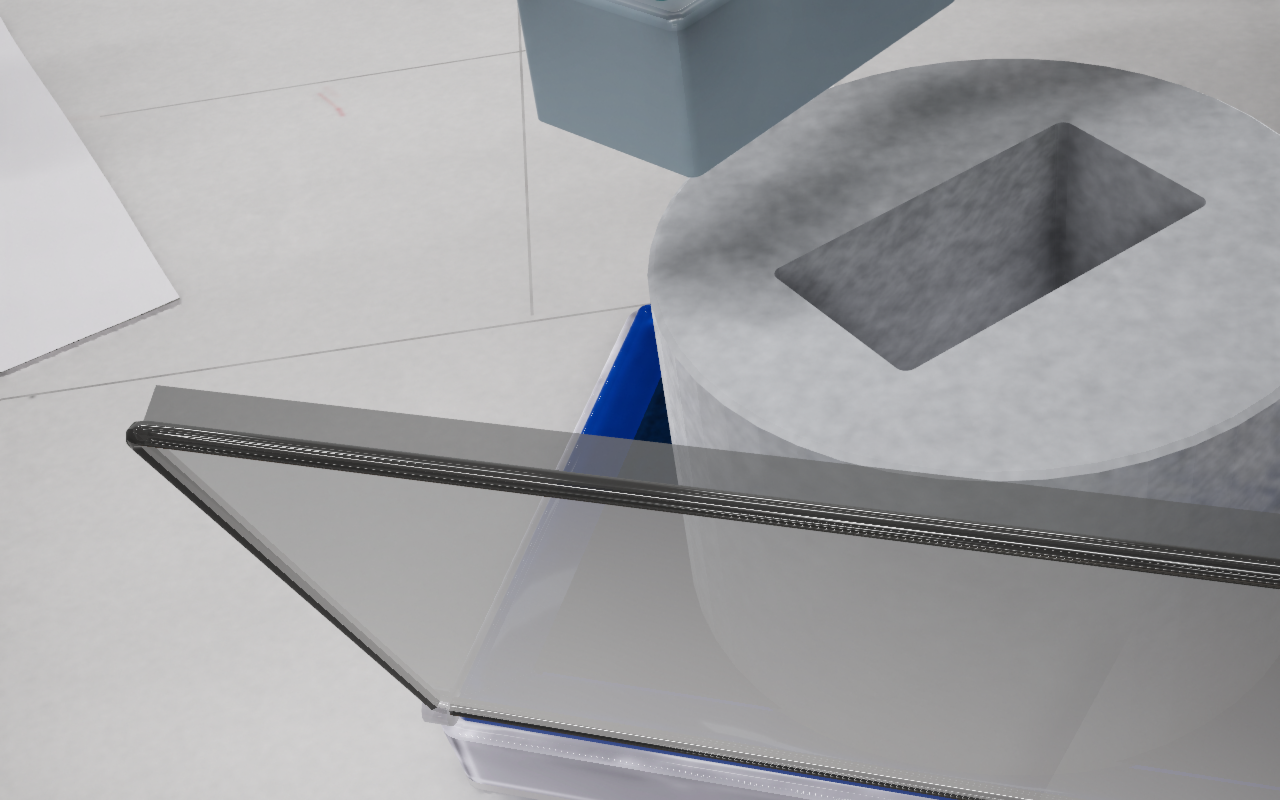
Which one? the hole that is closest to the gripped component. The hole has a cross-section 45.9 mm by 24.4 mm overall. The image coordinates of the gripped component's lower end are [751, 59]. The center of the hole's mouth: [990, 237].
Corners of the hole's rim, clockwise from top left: [769, 272], [1063, 119], [1211, 202], [904, 374]
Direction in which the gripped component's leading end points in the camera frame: [0.12, 0.78, 0.61]
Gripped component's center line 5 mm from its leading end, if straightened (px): [747, 18]
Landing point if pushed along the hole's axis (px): [769, 240]
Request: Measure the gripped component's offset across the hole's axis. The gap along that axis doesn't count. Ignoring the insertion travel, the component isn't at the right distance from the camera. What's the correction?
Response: Bring it closer to the camera.
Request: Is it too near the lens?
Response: No
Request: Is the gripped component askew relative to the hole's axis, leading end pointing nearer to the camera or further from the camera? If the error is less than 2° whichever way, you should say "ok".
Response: Nearer
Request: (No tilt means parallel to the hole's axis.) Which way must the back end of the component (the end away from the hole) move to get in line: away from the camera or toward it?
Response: Toward it
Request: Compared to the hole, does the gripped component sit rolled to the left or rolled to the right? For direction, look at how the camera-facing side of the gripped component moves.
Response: Right
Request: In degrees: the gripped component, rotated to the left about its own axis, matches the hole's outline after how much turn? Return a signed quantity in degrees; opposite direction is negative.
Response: +14
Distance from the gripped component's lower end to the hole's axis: 25.8 mm
